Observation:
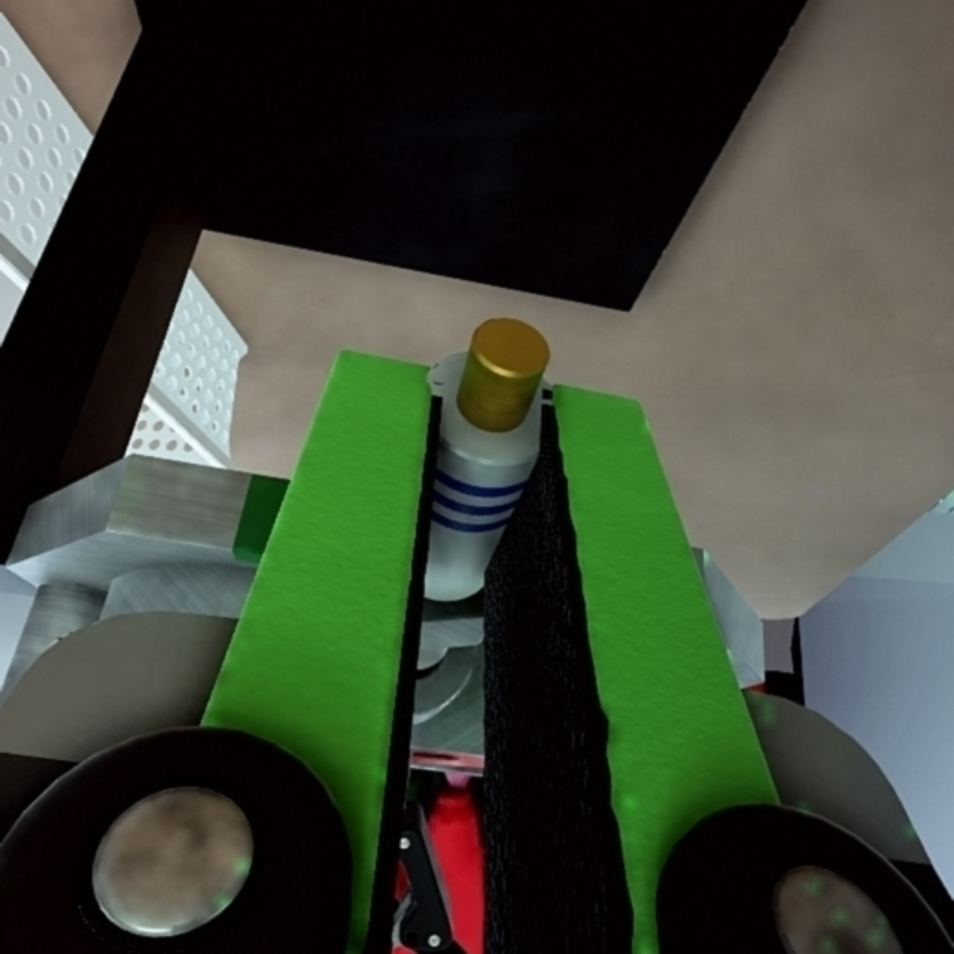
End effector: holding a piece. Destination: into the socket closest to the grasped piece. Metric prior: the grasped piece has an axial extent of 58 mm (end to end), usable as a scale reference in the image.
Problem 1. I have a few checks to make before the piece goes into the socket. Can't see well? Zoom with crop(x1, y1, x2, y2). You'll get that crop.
crop(320, 500, 550, 730)
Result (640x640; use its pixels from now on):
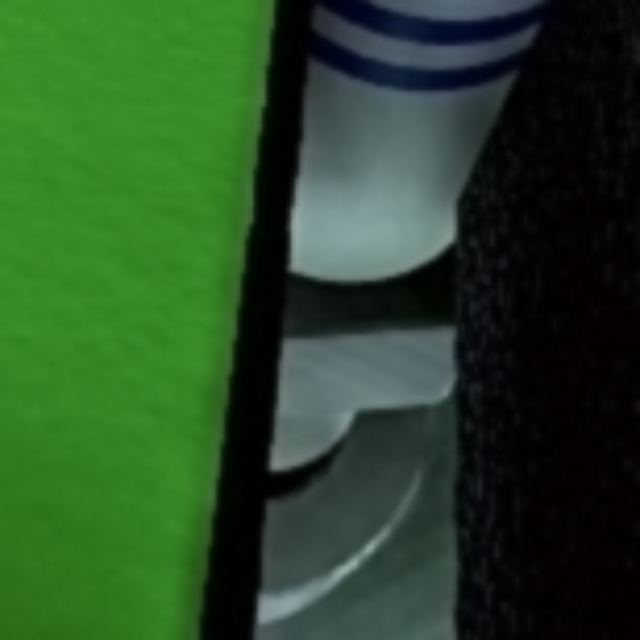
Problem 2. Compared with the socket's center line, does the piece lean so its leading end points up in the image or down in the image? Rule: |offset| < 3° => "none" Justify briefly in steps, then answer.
Leading end at (261, 376)
30 mm back along its center line: (361, 81)
If it were straight, that would be at (322, 203)
The difference has a component of 128.3 px up in the image
At about 25.61 px/mm, that's 128.3 / 25.61 = 5.0 mm
Its rear end leans asin(5.0 / 30) = 10° that way, so its leading end points down in the image
Final answer: down
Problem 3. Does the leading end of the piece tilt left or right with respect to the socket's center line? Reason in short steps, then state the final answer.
Leading end at (261, 376)
30 mm back along its center line: (361, 81)
If it were straight, that would be at (322, 203)
The difference has a component of 38.0 px right
At about 26.92 px/mm, that's 38.0 / 26.92 = 1.4 mm
Its rear end leans asin(1.4 / 30) = 3° that way, so its leading end points left
Final answer: left
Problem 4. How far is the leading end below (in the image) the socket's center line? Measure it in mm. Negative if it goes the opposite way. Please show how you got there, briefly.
Leading end at (261, 376), socket at (243, 401)
Gap along the axis ≈ 5.6 mm
Pushed straight in, it lands at (253, 398)
Its miss has a component of 3.4 px up in the image
Scale that way ≈ 19.29 px/mm
Offset = 3.4 / 19.29 = 0.2 mm
Final answer: -0.2
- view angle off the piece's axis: 23°
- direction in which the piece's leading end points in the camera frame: [-0.19, 0.55, 0.82]
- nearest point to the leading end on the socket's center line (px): (251, 379)
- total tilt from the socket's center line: 10°
